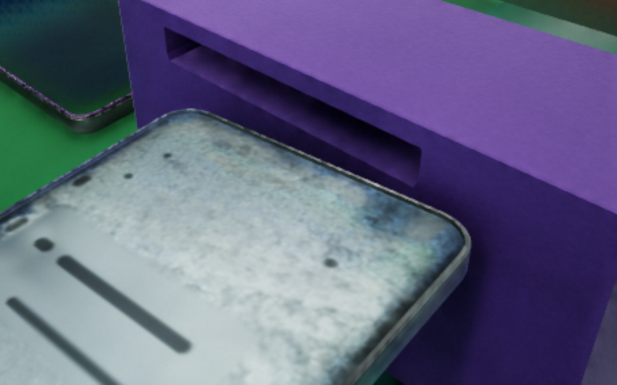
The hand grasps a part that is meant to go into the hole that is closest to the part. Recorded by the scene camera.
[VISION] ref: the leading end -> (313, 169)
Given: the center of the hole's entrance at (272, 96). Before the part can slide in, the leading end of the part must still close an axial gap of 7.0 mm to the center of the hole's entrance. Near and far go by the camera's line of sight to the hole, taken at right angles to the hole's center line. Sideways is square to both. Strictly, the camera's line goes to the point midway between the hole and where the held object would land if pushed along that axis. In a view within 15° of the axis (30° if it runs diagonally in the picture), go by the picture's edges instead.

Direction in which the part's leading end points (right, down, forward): [0.70, -0.43, 0.58]
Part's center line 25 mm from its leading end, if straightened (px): (228, 225)

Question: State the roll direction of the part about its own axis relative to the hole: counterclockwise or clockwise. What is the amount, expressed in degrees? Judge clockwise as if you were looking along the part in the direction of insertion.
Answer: 1.3° counterclockwise

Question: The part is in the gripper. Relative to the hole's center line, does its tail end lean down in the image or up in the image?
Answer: Down

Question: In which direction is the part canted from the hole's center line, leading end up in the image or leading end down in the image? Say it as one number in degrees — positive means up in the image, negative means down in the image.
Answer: +3.1

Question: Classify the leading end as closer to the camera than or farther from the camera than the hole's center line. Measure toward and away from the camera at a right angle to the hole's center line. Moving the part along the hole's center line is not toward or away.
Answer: Closer

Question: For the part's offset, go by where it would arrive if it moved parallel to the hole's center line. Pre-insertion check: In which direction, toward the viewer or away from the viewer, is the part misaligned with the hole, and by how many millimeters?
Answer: Toward the viewer, 8 mm
